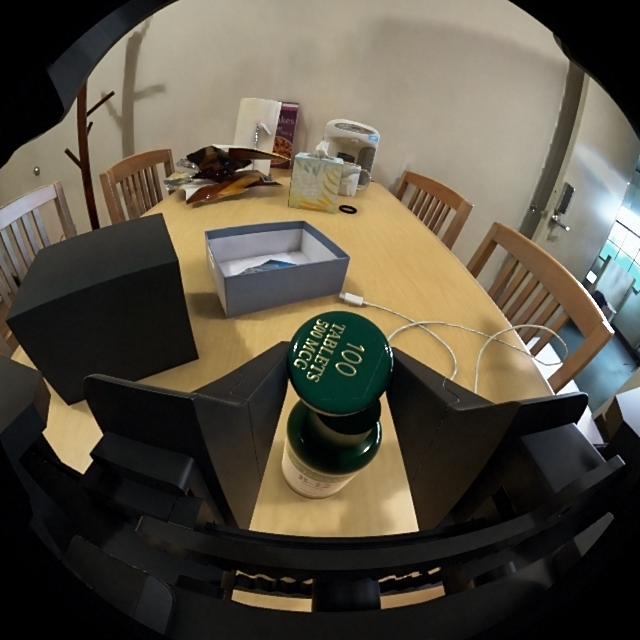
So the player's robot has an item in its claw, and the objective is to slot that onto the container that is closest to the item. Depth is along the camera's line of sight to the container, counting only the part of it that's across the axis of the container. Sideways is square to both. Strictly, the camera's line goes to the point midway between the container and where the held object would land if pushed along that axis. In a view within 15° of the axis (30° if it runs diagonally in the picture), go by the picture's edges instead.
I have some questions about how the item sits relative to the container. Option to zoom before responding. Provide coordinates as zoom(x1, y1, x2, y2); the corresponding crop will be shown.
zoom(230, 300, 420, 490)
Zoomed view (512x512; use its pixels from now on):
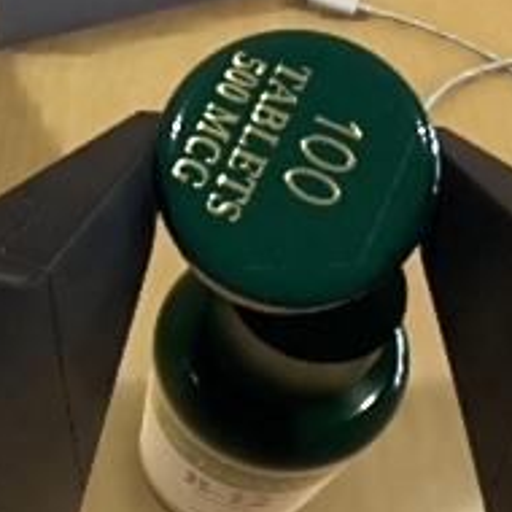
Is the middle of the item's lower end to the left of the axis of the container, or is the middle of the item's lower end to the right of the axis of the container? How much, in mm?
Left, 10.0 mm
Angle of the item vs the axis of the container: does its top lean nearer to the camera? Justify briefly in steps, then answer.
Leading end at [288, 188]
10 mm back along its center line: [294, 172]
If it were straight, that would be at [302, 147]
The difference has a component of 22.1 px nearer to the camera
At about 5.11 px/mm, that's 22.1 / 5.11 = 4.3 mm
Its top leans asin(4.3 / 10) = 25° that way, so its leading end points further from the camera
Answer: Yes
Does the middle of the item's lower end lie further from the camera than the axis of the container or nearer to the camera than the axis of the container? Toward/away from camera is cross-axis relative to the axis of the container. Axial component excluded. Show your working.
Leading end at [288, 188], container at [318, 278]
Gap along the axis ≈ 11.7 mm
Pushed straight on, it lands at [274, 230]
Its miss has a component of 28.4 px further from the camera
Scale that way ≈ 4.89 px/mm
Offset = 28.4 / 4.89 = 5.8 mm
Answer: Further
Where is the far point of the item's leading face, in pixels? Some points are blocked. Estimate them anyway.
[334, 81]
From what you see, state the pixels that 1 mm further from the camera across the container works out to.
5.0
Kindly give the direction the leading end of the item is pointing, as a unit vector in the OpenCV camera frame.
[-0.02, 0.41, 0.91]
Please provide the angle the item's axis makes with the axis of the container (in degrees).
26°
